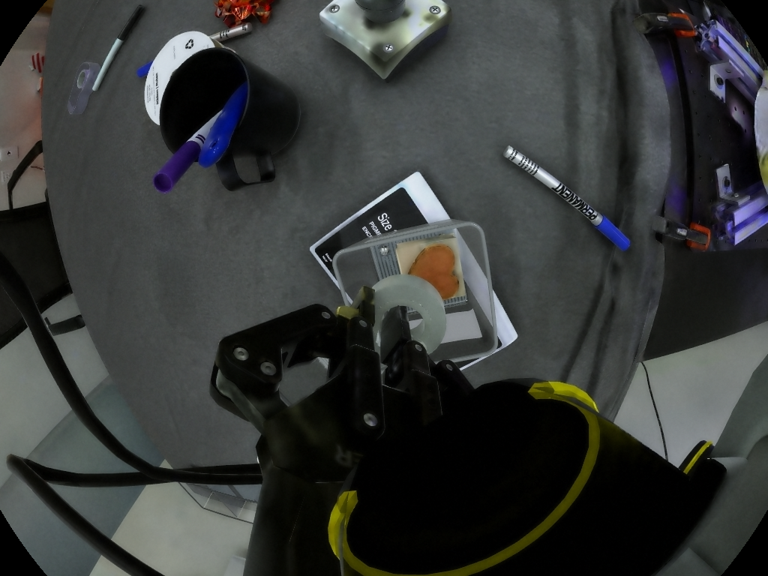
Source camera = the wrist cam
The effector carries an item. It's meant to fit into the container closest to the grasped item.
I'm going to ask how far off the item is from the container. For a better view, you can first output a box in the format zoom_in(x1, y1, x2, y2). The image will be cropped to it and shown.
zoom_in(260, 180, 550, 470)
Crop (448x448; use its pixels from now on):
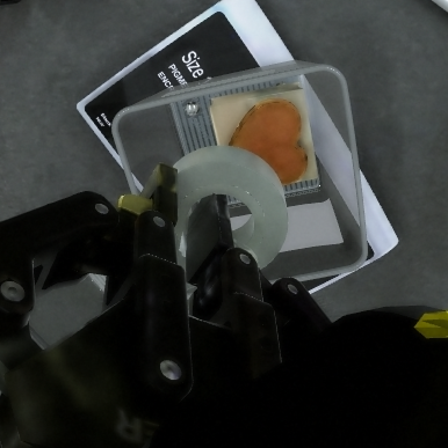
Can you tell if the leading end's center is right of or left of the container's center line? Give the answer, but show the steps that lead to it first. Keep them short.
Leading end at (222, 204), container at (247, 196)
Gap along the axis ≈ 2.7 mm
Pushed straight in, it lands at (222, 201)
Its miss has a component of 24.8 px left
Scale that way ≈ 2.31 px/mm
Offset = 24.8 / 2.31 = 10.7 mm
Answer: Left
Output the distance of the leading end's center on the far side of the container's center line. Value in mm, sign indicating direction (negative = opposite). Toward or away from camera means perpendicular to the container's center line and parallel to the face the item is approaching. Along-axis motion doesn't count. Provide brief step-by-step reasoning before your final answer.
Leading end at (222, 204), container at (247, 196)
Gap along the axis ≈ 2.7 mm
Pushed straight in, it lands at (222, 201)
Its miss has a component of 5.9 px farther from the camera
Scale that way ≈ 2.07 px/mm
Offset = 5.9 / 2.07 = 2.9 mm
Answer: 2.9
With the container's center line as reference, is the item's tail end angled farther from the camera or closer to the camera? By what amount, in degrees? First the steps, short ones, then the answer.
If it were straight, the item would be seen about 27° from end-on
It's seen about 26° from end-on
Its tail end leans 27 - 26 = 1° closer to the camera, so its leading end points farther from the camera
Answer: Closer, 1 deg
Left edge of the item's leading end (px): (159, 201)
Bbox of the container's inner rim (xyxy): [110, 66, 365, 298]
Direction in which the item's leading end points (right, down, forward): [0.10, -0.37, 0.92]
